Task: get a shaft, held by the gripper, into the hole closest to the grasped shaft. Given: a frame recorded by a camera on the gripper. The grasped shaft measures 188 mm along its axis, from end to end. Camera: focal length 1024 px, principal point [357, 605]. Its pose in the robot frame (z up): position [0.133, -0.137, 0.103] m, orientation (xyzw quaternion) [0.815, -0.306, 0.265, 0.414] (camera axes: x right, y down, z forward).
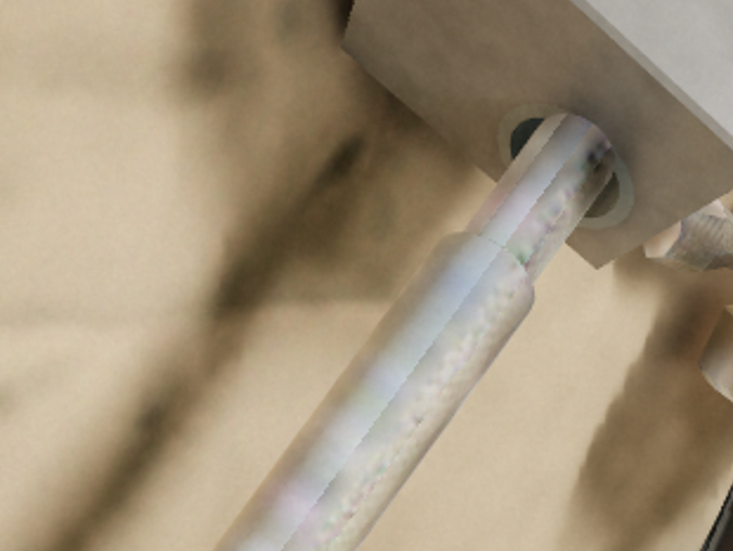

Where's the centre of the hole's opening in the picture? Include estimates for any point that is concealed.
[562, 170]
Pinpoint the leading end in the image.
[575, 150]
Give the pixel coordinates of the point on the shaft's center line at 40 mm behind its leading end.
[350, 462]
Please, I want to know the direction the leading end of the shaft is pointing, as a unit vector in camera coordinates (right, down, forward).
[0.58, -0.81, 0.02]
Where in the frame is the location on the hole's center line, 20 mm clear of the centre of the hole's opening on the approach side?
[454, 315]
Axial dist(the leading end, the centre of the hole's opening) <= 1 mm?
Yes
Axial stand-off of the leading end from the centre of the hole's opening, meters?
0.0008 m
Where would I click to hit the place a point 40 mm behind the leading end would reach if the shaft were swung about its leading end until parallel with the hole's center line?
[345, 459]
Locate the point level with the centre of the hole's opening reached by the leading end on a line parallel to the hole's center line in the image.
[580, 144]
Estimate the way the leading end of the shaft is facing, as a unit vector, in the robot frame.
[0.98, 0.20, -0.03]
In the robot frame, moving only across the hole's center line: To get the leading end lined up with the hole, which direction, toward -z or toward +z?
-z
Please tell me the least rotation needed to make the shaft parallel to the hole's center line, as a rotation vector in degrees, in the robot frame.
[0, -1, 0]
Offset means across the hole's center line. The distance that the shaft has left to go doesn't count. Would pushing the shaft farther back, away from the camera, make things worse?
No
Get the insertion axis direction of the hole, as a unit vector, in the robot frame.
[0.98, 0.21, 0.00]
